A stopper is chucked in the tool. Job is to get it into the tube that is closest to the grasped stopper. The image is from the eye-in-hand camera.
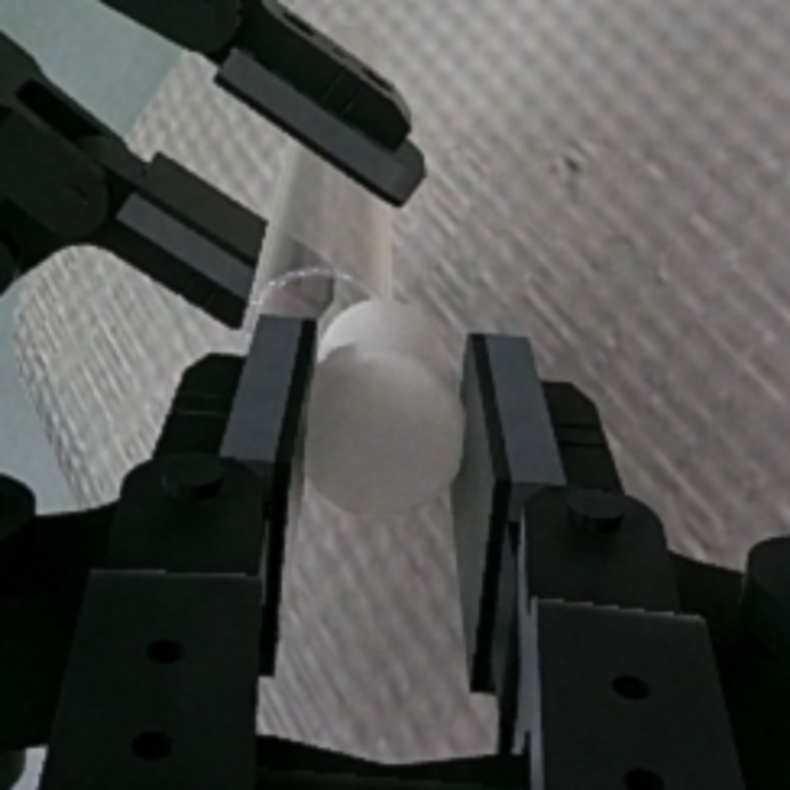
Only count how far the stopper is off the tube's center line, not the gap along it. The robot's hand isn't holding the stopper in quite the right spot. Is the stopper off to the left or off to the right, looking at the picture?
It's off to the right.
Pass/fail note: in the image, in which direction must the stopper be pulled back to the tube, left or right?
Left
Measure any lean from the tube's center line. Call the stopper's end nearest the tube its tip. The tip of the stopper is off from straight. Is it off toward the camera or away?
away
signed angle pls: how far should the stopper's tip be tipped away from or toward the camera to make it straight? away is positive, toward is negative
-5.5°
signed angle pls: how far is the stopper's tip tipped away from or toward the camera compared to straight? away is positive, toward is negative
+5.5°
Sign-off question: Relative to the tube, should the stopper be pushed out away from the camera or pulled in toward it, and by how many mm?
In toward the camera, 1.3 mm
